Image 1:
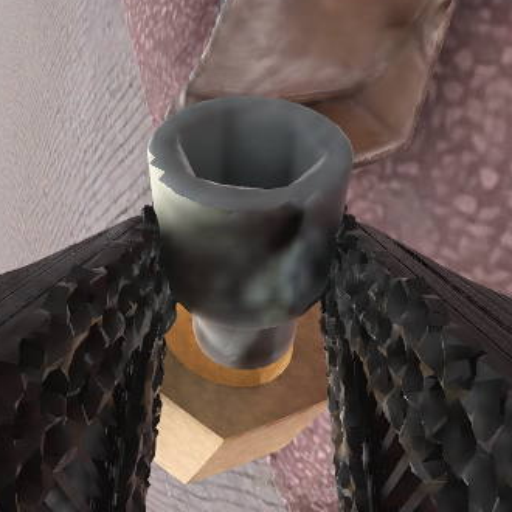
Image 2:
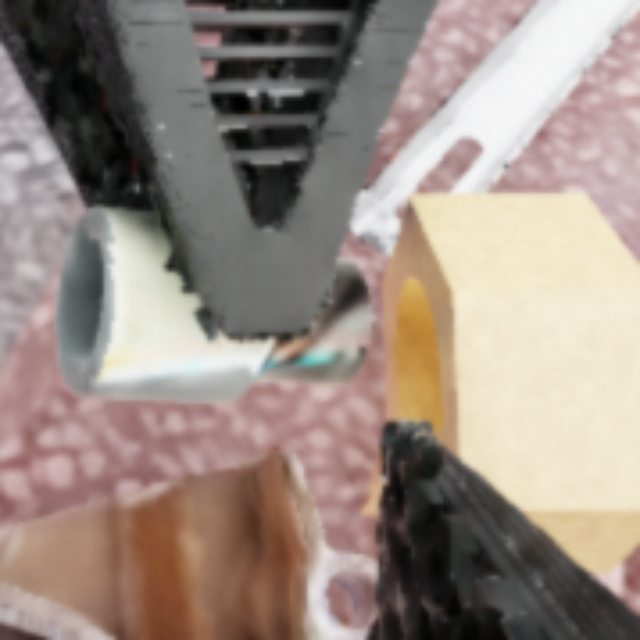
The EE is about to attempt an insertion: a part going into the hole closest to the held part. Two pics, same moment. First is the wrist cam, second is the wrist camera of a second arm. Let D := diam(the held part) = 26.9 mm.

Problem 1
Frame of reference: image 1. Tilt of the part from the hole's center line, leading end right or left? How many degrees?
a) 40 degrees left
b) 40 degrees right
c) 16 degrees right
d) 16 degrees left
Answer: c

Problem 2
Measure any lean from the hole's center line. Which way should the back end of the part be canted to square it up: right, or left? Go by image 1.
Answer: It should be canted right.

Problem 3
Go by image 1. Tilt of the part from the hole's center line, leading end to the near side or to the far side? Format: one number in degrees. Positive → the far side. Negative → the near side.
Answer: 12

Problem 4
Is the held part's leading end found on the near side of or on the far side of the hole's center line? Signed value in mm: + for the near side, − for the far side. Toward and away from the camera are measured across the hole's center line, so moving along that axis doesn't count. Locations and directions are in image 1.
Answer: 8

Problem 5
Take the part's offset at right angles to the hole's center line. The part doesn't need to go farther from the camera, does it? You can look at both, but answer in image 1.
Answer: Yes, it does.
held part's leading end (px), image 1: [244, 328]
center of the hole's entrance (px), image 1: [228, 326]
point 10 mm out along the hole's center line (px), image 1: [243, 298]
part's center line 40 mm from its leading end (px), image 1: [250, 157]
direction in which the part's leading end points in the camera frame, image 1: [-0.05, 0.85, 0.53]
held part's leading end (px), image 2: [343, 321]
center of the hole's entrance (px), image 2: [416, 380]
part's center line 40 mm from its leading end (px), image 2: [99, 300]
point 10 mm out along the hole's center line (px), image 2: [351, 380]
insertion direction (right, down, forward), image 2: [1.00, 0.00, 0.00]
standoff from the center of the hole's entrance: 11 mm
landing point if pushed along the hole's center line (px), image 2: [414, 321]
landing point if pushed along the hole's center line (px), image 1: [226, 358]
